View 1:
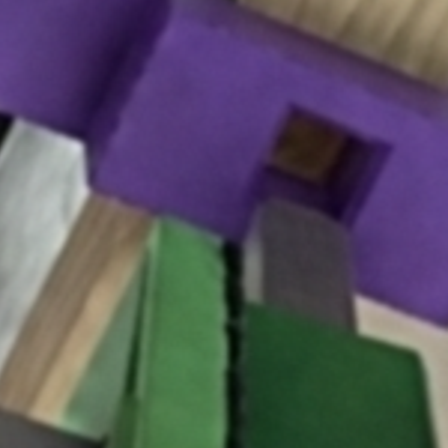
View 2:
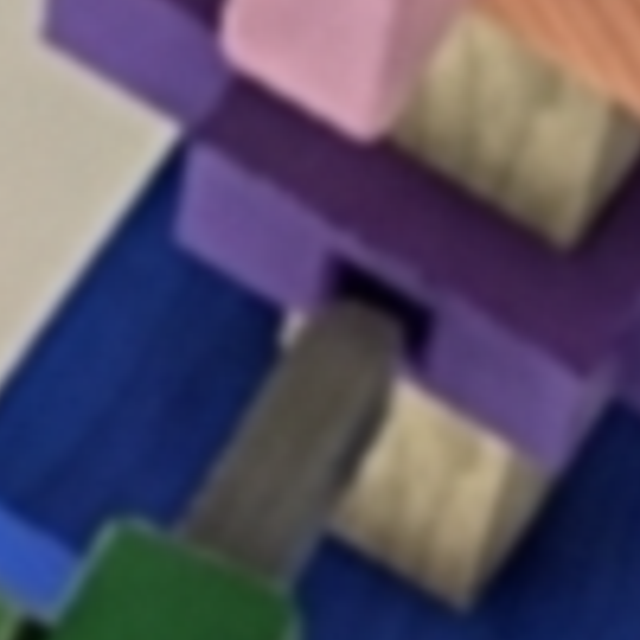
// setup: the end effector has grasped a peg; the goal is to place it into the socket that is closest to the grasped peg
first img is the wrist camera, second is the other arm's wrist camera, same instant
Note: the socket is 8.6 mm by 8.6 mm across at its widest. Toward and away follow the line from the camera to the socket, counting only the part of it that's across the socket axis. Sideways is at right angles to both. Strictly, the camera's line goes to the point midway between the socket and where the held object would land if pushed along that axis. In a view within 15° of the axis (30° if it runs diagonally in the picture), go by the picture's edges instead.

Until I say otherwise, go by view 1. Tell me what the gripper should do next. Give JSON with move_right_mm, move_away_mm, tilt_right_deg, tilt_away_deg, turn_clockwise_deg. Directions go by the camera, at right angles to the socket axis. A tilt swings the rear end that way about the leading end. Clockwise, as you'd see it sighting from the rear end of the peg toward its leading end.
{"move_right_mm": 3.5, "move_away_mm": -2.6, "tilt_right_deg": 5, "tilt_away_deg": 0, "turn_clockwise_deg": 7}

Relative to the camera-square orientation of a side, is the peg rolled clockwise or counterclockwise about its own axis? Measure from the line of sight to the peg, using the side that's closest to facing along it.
Clockwise
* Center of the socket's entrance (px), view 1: [314, 175]
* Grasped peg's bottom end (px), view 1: [287, 229]
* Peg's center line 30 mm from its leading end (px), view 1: [297, 423]
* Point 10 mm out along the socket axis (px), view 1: [329, 226]
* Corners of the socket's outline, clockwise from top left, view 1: [290, 109], [385, 148], [339, 239], [244, 201]
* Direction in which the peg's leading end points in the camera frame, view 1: [-0.02, -0.22, 0.97]
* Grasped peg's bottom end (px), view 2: [372, 324]
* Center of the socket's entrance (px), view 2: [377, 309]
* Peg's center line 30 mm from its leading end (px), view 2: [201, 617]
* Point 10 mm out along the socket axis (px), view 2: [313, 403]
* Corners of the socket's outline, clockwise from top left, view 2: [332, 252], [434, 315], [422, 366], [321, 304]
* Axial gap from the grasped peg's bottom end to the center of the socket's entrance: 3.4 mm
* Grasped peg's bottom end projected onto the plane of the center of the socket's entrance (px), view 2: [394, 292]
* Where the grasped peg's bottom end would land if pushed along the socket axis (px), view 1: [283, 212]

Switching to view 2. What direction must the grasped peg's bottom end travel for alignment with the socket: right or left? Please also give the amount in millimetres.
Left, 0.3 mm

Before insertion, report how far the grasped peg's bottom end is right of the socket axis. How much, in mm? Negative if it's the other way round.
0.3

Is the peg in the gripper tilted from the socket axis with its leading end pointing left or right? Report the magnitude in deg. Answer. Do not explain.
Left, 4°
